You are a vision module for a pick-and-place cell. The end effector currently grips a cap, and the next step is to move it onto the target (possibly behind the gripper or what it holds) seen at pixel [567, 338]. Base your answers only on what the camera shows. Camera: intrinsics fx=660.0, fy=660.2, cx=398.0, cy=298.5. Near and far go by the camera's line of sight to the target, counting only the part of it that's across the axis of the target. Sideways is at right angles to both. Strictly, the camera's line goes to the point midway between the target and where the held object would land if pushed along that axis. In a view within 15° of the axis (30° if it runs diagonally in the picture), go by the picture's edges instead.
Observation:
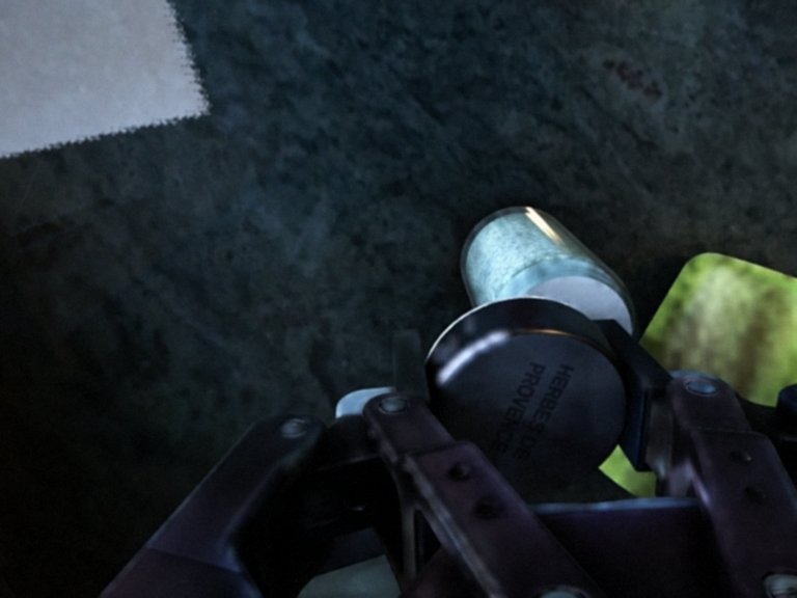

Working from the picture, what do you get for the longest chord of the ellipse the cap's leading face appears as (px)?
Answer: 194 px

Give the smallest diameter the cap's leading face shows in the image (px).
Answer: 160 px

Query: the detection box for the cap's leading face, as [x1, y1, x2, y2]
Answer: [421, 295, 612, 459]

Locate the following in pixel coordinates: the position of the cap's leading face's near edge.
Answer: (471, 307)

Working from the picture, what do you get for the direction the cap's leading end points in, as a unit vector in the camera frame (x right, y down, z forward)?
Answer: [-0.02, -0.43, 0.90]

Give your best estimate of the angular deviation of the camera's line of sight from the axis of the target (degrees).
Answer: 26.6°

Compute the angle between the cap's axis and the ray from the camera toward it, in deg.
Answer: 34.4°

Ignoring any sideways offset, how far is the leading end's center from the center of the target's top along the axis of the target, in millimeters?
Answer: 31.3 mm

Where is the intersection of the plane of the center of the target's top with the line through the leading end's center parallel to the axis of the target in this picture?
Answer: (495, 333)

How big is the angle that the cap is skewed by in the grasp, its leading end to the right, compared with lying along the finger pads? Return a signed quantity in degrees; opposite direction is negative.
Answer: 1.1

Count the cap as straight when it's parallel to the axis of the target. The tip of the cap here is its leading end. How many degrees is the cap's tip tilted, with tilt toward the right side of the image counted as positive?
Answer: 3.1°

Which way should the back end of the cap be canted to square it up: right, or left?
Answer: It should be canted right.

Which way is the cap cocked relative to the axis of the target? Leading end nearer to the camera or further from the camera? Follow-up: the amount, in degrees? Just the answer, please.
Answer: Nearer, 6.2°

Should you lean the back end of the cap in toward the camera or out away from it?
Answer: toward

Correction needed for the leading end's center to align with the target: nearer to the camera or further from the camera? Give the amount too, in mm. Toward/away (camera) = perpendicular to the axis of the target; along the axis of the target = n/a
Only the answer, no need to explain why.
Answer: Further, 11.7 mm

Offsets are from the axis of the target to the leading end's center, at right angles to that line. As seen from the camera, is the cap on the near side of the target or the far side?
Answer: near

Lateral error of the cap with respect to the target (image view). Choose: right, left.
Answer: Left

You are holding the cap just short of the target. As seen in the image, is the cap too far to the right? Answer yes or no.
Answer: No
